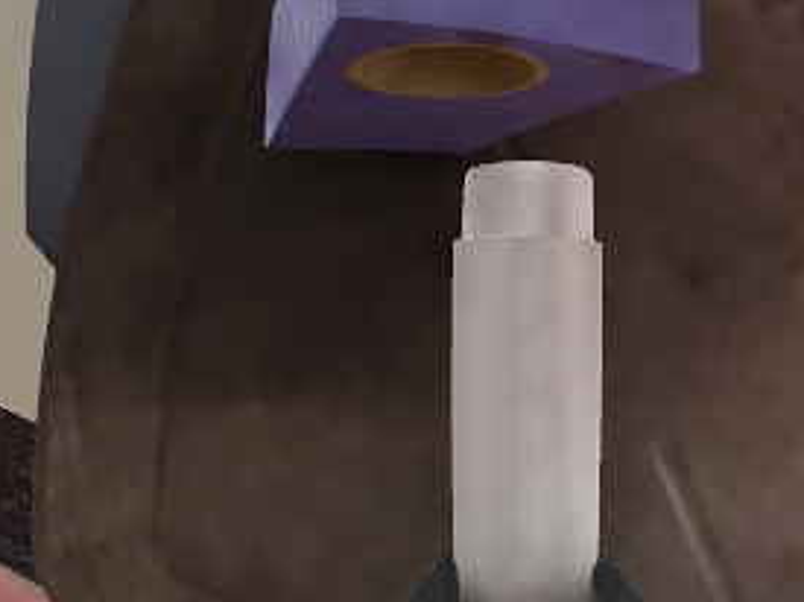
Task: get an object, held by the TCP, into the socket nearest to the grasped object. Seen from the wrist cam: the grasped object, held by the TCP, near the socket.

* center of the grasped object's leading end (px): (528, 172)
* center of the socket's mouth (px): (447, 74)
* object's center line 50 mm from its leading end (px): (525, 500)
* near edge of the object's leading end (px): (533, 160)
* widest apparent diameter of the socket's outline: 185 px
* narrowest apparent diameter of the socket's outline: 50 px
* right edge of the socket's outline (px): (540, 74)
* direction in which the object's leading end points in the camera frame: [0.01, -0.99, -0.15]

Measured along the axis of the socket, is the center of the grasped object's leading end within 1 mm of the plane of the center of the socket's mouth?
no
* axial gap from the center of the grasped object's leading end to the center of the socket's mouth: 16 mm
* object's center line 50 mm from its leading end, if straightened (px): (527, 495)

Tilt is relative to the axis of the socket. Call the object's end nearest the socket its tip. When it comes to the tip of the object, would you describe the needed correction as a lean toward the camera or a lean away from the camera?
Toward

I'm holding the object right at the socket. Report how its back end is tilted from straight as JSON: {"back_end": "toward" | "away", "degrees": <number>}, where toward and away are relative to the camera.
{"back_end": "toward", "degrees": 2.8}

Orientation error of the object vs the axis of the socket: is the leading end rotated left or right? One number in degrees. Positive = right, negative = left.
+0.5
